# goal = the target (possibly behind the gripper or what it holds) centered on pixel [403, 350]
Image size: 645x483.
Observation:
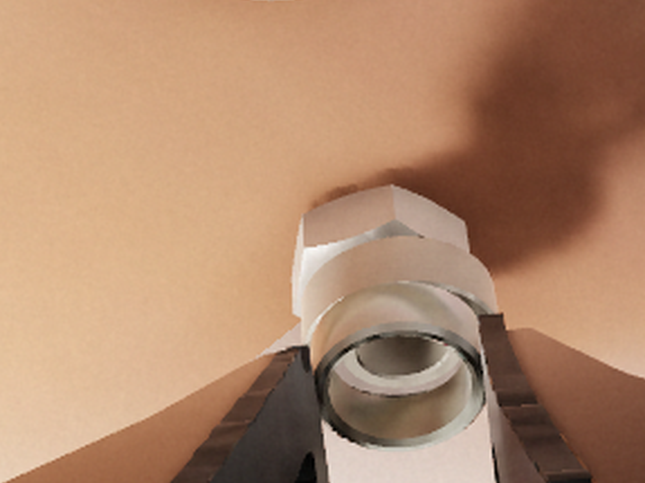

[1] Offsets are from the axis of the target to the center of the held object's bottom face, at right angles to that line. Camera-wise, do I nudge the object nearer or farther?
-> farther
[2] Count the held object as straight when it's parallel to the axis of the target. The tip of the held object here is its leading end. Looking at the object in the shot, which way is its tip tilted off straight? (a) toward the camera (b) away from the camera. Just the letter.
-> b
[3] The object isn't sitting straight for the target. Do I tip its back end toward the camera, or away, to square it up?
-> Away
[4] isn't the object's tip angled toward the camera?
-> no
